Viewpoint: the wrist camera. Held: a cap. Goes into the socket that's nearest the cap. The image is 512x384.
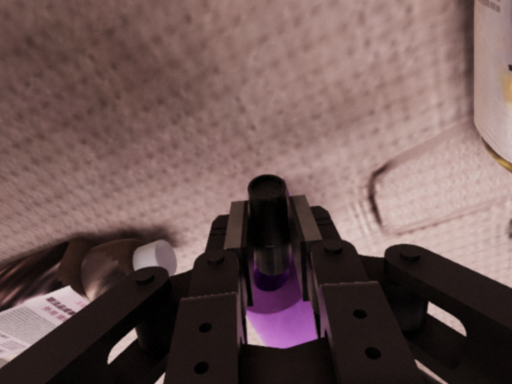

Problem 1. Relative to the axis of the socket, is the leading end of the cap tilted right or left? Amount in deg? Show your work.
Leading end at (272, 260)
30 mm back along its center line: (268, 213)
If it were straight, that would be at (252, 214)
The difference has a component of 14.9 px right
At about 2.66 px/mm, that's 14.9 / 2.66 = 5.6 mm
Its tail end leans asin(5.6 / 30) = 11° that way, so its leading end points left
Answer: 11° left

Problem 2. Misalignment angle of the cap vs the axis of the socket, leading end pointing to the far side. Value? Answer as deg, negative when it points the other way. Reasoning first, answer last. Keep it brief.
Leading end at (272, 260)
30 mm back along its center line: (268, 213)
If it were straight, that would be at (252, 214)
The difference has a component of 4.7 px to the near side
At about 1.84 px/mm, that's 4.7 / 1.84 = 2.6 mm
Its tail end leans asin(2.6 / 30) = 5° that way, so its leading end points to the far side
Answer: +5

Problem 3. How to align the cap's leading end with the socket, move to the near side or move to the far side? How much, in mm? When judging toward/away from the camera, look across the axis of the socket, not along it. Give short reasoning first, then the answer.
Leading end at (272, 260), socket at (270, 274)
Gap along the axis ≈ 5.6 mm
Pushed straight in, it lands at (276, 267)
Its miss has a component of 4.4 px to the far side
Scale that way ≈ 1.84 px/mm
Offset = 4.4 / 1.84 = 2.4 mm
Answer: 2.4 mm to the near side
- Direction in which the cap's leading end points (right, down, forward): [0.08, 0.71, 0.70]
